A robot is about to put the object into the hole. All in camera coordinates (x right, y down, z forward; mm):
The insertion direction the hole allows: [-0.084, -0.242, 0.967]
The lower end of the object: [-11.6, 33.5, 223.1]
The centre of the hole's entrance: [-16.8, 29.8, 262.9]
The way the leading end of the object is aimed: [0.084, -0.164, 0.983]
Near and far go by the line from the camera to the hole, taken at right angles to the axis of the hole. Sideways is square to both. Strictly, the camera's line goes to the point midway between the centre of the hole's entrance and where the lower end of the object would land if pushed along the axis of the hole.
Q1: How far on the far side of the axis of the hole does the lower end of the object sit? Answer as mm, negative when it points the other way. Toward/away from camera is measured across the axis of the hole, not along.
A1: -6
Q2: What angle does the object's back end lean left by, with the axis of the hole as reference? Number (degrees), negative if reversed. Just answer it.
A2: 9
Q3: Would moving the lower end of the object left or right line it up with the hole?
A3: left
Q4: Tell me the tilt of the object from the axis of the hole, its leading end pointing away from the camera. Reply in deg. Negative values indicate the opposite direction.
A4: 5
